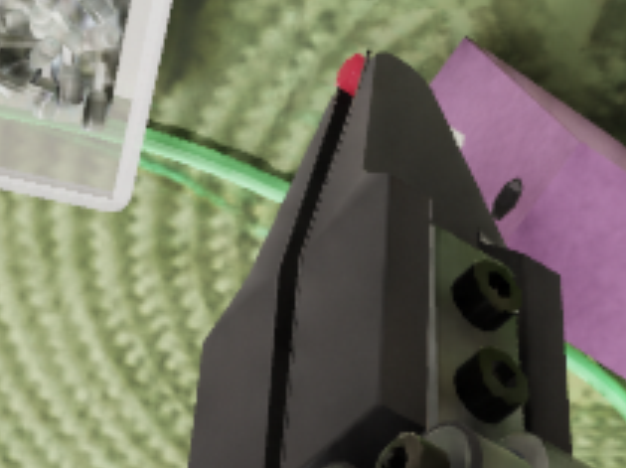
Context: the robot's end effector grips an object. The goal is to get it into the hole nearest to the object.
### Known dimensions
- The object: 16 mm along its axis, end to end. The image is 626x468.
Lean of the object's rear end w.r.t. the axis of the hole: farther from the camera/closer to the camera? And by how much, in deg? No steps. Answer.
0.2 degrees farther

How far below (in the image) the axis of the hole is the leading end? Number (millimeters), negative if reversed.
-1.8

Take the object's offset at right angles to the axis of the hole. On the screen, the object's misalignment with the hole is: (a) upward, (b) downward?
(a) upward

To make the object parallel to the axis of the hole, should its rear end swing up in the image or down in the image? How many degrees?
0.7 degrees down

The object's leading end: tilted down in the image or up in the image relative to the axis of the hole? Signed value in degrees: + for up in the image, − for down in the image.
-0.7

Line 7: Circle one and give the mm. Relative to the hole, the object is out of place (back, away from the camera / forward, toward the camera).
Forward, toward the camera, 4.2 mm

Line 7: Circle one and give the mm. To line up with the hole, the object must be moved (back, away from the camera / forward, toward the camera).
Back, away from the camera, 4.2 mm

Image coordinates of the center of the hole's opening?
(506, 198)

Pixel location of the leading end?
(458, 146)

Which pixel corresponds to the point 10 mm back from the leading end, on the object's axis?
(386, 97)

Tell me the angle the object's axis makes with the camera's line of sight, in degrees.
66.9

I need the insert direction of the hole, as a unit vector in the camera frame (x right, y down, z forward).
[0.79, 0.54, 0.30]

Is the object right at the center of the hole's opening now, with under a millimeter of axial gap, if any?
no

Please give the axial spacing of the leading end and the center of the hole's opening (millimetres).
10.2

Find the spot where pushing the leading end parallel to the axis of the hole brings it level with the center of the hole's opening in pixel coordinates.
(529, 194)
